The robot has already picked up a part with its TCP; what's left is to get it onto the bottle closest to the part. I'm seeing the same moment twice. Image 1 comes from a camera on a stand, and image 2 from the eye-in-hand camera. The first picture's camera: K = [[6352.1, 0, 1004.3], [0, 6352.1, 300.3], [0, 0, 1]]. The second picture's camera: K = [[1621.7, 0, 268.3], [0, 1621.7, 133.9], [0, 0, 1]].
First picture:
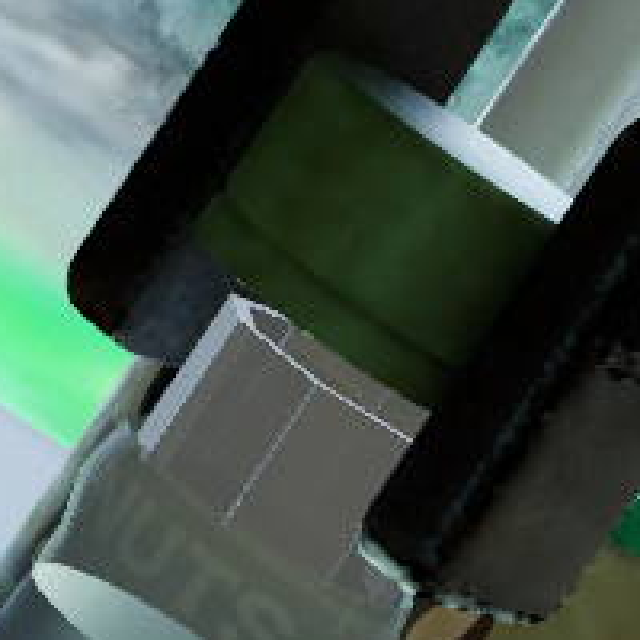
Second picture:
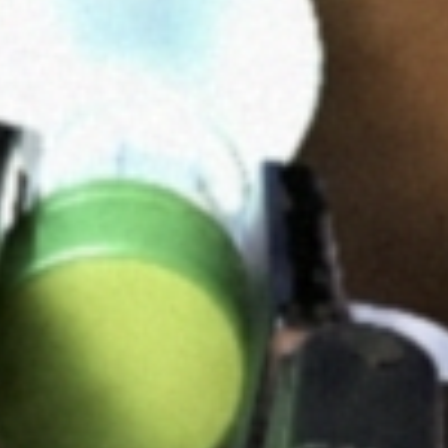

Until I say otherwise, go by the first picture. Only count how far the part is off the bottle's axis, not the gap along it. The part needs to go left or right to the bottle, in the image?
Right

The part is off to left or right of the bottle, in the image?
Left

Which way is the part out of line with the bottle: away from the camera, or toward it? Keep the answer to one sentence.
It is out of line toward the camera.

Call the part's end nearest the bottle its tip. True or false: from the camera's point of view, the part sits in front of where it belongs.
True
